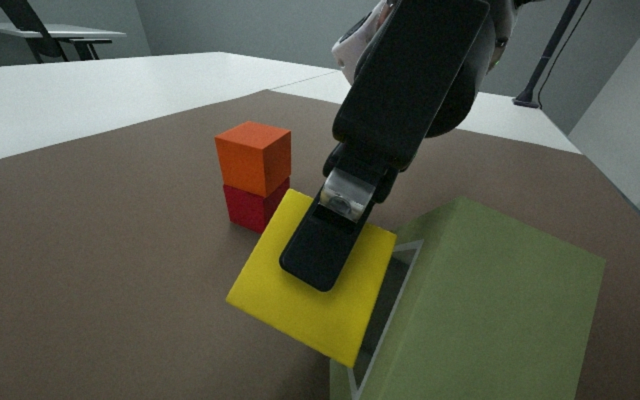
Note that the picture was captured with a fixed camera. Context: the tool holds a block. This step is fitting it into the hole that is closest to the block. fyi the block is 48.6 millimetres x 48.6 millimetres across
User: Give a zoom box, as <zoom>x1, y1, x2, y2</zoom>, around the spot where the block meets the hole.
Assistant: <zoom>200, 140, 460, 400</zoom>
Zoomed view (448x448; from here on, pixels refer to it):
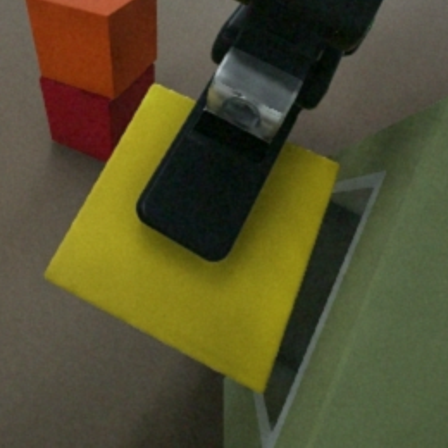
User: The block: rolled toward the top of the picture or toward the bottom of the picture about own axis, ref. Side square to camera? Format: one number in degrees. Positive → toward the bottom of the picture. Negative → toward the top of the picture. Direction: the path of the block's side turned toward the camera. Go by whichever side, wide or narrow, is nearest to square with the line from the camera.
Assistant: -5.0
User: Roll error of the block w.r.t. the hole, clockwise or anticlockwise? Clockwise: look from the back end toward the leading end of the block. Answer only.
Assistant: anticlockwise
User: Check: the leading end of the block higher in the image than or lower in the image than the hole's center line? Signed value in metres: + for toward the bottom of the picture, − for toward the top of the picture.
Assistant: 0.000
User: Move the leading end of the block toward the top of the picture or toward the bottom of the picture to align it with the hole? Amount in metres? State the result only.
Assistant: 0.000 m
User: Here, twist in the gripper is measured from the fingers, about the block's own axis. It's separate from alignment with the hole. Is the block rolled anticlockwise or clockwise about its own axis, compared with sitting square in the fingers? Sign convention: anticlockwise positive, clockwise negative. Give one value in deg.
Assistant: 1.8
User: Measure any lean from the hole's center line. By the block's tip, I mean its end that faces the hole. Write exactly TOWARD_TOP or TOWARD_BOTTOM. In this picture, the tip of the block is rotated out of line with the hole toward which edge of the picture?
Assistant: TOWARD_TOP
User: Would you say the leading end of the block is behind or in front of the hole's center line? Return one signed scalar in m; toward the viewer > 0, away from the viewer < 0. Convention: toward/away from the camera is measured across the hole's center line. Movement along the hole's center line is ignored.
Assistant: -0.001
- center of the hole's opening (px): (302, 280)
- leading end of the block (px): (283, 268)
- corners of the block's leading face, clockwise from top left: (294, 198), (342, 163), (264, 397), (238, 349)
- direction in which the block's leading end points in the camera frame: [0.91, 0.40, -0.14]
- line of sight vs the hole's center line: 77.1°
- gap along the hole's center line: 0.005 m
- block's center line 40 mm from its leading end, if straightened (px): (151, 196)
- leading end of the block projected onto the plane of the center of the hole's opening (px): (302, 279)
